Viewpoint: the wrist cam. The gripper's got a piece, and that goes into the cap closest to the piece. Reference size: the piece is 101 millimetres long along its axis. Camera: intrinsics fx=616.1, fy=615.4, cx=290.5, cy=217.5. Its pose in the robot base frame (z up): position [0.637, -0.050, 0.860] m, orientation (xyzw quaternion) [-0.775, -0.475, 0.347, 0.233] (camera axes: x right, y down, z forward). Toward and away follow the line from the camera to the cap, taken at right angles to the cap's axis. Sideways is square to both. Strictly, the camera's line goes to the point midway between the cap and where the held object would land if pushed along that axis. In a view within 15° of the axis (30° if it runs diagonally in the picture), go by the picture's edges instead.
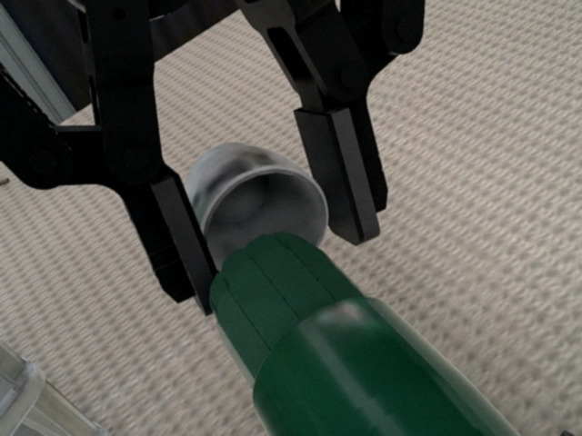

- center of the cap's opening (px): (266, 230)
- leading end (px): (263, 280)
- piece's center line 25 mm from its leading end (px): (313, 345)
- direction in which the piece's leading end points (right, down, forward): [-0.48, -0.51, 0.71]
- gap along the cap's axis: 1.7 cm
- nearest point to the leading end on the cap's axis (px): (291, 259)
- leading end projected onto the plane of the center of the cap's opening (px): (240, 249)
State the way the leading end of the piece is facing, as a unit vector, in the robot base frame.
[-0.98, -0.19, 0.04]
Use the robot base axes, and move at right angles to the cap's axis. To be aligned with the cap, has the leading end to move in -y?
no
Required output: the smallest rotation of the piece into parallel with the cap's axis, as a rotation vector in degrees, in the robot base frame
[2, -9, -2]
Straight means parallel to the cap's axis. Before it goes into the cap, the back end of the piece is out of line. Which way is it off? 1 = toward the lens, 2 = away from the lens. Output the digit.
2
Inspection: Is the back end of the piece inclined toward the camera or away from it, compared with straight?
The back end is inclined 9° away from the camera.
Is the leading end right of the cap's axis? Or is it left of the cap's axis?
left
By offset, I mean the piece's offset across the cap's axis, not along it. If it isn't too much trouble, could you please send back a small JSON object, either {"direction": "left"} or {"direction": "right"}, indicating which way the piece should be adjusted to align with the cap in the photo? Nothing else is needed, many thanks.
{"direction": "right"}
